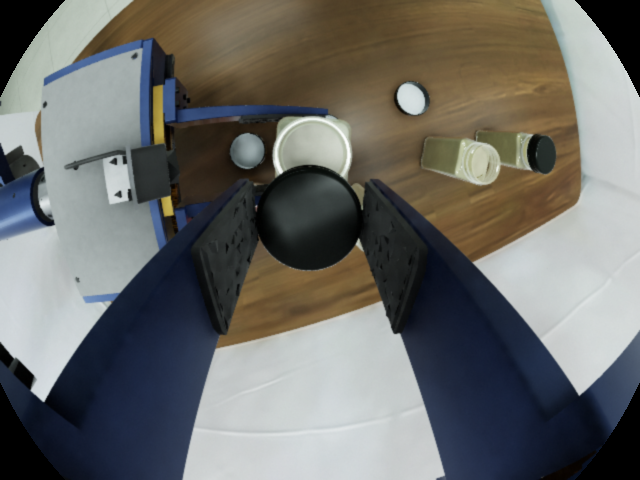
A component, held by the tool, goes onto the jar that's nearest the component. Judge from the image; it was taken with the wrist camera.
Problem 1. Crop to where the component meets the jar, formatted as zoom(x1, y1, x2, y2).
zoom(170, 50, 430, 310)
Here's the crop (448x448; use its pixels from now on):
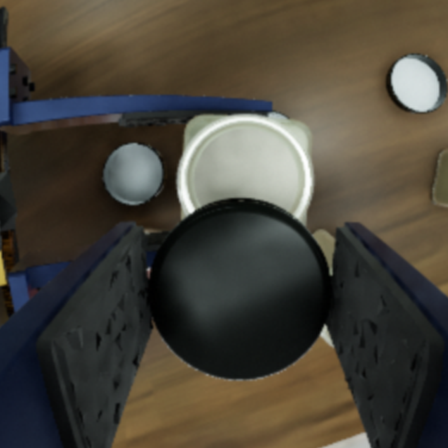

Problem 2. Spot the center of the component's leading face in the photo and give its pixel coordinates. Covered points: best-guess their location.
[240, 284]

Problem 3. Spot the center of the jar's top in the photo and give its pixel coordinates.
[245, 181]

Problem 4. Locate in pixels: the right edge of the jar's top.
[313, 182]

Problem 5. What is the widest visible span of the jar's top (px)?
135 px

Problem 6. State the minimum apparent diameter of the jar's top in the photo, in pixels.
130 px

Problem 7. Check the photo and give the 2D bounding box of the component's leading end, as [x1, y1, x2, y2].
[156, 198, 325, 363]

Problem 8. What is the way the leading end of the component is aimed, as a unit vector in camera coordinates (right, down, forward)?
[-0.03, -0.30, 0.95]

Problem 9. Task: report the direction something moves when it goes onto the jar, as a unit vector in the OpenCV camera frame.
[-0.02, -0.38, 0.92]

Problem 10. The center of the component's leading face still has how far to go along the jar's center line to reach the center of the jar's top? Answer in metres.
Hard to tell from nearly end-on: about 0.0050 to 0.0180 m. A side view would settle it.

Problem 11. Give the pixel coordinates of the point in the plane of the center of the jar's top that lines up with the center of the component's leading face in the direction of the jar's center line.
[241, 267]

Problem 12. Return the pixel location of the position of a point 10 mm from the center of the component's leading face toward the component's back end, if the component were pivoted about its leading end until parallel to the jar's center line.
[239, 297]

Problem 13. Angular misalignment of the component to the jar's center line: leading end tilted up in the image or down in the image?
Down

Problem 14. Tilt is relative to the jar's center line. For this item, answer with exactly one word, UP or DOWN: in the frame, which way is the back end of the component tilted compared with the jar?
UP

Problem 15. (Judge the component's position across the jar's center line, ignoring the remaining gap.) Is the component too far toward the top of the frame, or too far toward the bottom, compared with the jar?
Too far toward the bottom

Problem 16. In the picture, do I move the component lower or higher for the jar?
Move it higher in the picture.

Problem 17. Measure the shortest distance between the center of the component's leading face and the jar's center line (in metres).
0.0237 m
